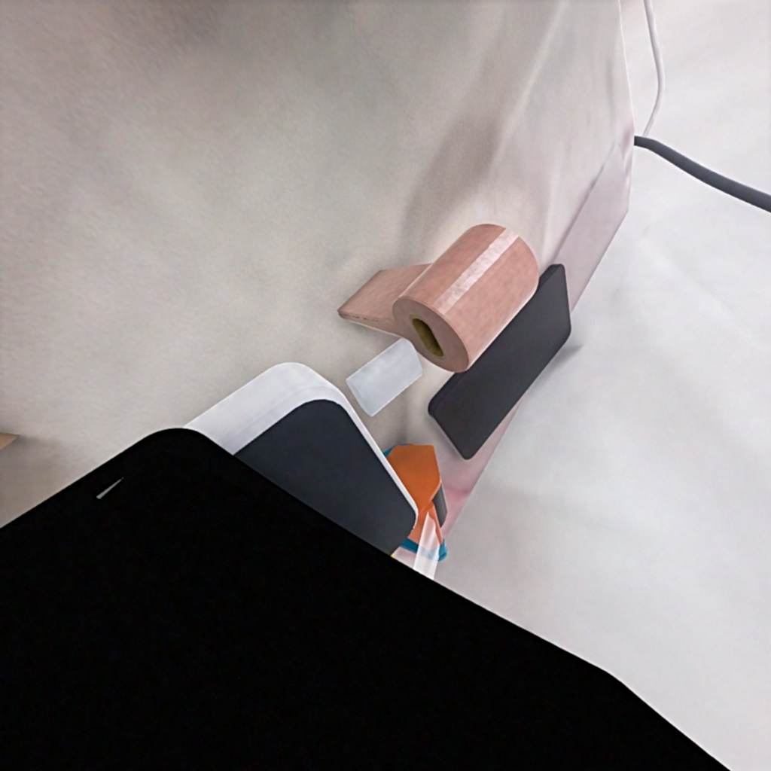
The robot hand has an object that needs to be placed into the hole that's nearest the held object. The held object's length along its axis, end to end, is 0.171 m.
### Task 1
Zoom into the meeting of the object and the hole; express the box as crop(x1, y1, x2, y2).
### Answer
crop(260, 280, 500, 520)
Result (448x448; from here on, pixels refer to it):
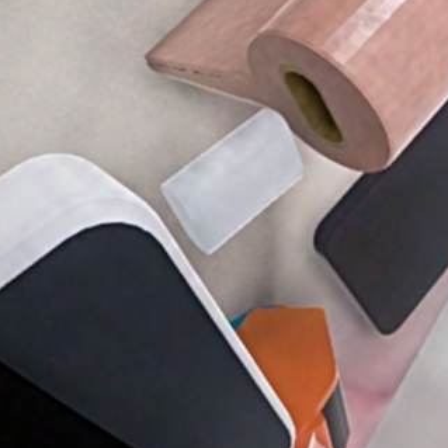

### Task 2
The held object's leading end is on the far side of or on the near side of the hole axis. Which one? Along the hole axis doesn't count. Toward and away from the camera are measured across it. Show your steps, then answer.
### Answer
Leading end at (283, 143), hole at (313, 108)
Gap along the axis ≈ 4.9 mm
Pushed straight in, it lands at (302, 123)
Its miss has a component of 18.6 px to the far side
Scale that way ≈ 2.41 px/mm
Offset = 18.6 / 2.41 = 7.7 mm
Answer: Far side

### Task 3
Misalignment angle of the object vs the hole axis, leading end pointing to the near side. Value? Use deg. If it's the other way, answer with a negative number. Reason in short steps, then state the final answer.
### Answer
If it were straight, the object would be seen about 71° from end-on
It's seen about 64° from end-on
Its tail end leans 71 - 64 = 7° to the near side, so its leading end points to the far side
Answer: -7

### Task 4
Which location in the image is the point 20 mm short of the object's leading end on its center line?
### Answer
(194, 215)

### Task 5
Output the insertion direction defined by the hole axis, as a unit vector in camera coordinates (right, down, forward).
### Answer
[0.68, -0.72, 0.17]

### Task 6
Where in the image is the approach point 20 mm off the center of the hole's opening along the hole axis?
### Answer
(227, 200)

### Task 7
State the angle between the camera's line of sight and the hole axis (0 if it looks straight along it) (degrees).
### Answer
66

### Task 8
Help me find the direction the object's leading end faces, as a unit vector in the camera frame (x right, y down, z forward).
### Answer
[0.74, -0.61, 0.30]

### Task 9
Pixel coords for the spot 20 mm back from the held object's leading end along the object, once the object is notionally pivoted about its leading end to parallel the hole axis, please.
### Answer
(203, 228)

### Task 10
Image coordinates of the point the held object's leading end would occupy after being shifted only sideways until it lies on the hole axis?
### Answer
(293, 130)
